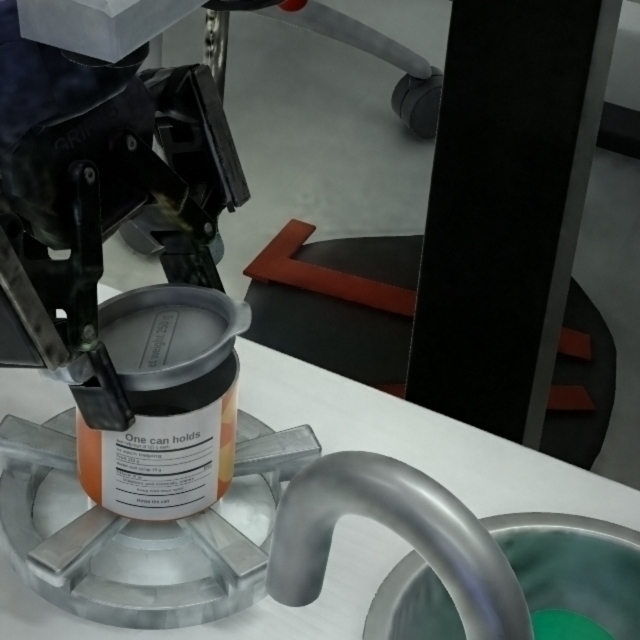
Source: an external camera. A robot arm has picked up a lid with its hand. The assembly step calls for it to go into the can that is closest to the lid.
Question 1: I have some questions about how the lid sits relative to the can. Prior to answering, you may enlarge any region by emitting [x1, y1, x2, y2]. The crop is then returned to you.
[30, 190, 360, 520]
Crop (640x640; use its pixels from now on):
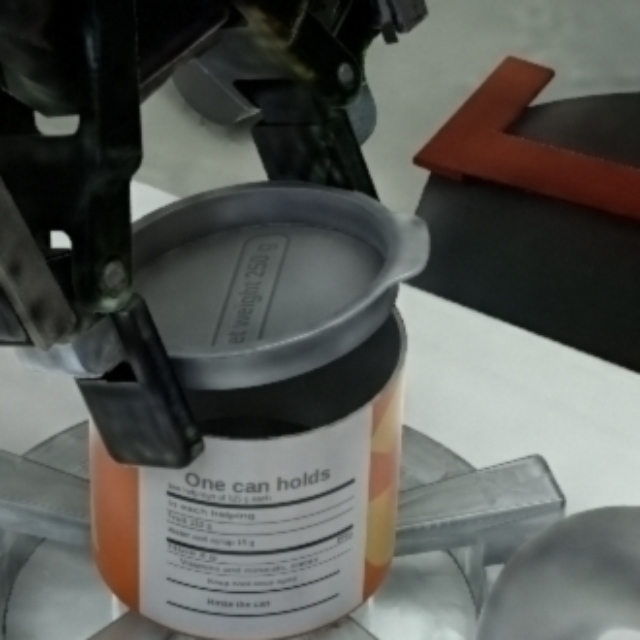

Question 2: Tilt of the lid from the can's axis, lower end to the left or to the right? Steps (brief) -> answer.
Lower end at [250, 304]
10 mm back along its center line: [241, 262]
If it were straight, that would be at [251, 265]
The difference has a component of 9.6 px to the left
At about 5.03 px/mm, that's 9.6 / 5.03 = 1.9 mm
Its top leans asin(1.9 / 10) = 11° that way, so its lower end points to the right
So: Right

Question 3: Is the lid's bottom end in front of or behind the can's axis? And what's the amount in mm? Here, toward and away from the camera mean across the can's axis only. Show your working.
Lower end at [250, 304], can at [248, 338]
Gap along the axis ≈ 8.1 mm
Pushed straight in, it lands at [250, 335]
Its miss has a component of 2.8 px away from the viewer
Scale that way ≈ 3.1 px/mm
Offset = 2.8 / 3.1 = 0.9 mm
So: Behind, 0.9 mm

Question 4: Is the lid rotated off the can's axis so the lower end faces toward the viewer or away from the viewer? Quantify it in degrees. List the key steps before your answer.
Lower end at [250, 304]
10 mm back along its center line: [241, 262]
If it were straight, that would be at [251, 265]
The difference has a component of 3.5 px away from the viewer
At about 3.06 px/mm, that's 3.5 / 3.06 = 1.1 mm
Its top leans asin(1.1 / 10) = 6° that way, so its lower end points toward the viewer
So: Toward, 6 degrees
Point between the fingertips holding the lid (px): [274, 383]
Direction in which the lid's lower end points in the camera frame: [0.13, 0.85, 0.52]
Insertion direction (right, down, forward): [-0.07, 0.79, 0.61]
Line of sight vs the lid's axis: 59 degrees
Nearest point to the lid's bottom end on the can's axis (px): [248, 307]
